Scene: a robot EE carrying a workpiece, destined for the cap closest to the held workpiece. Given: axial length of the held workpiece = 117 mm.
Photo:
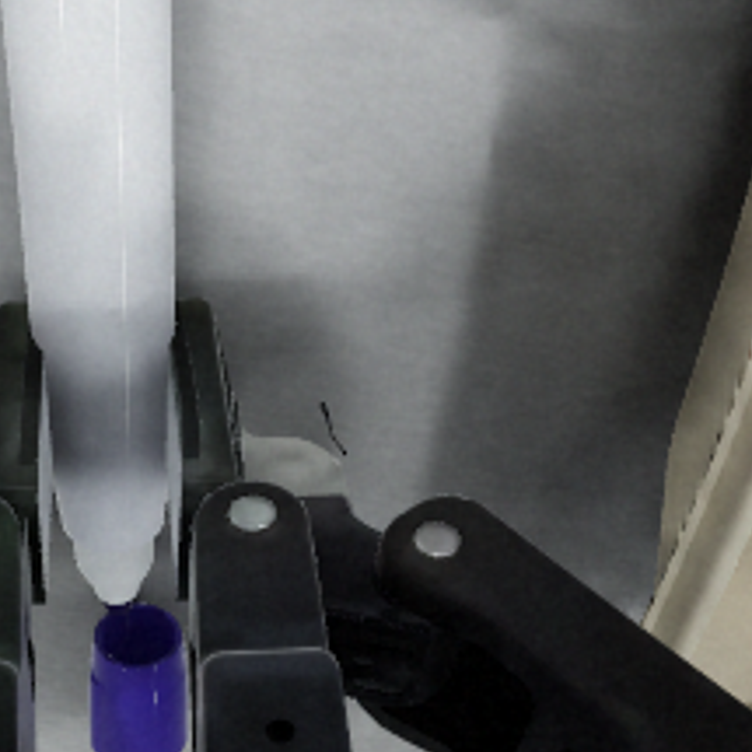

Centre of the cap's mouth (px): (138, 635)
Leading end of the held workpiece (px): (120, 610)
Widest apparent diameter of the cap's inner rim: 76 px
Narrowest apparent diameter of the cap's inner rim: 57 px
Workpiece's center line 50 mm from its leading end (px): (108, 377)
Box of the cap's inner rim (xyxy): [100, 607, 175, 664]
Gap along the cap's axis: 0.007 m
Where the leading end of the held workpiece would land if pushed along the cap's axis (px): (121, 636)
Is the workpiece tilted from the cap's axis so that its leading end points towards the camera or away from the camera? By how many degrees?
Away, 1°
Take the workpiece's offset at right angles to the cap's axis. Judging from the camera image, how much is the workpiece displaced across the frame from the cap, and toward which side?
3 mm toward the left
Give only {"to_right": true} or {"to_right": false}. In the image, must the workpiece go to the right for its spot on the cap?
{"to_right": true}
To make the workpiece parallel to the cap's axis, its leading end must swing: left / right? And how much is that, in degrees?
Left, 1°
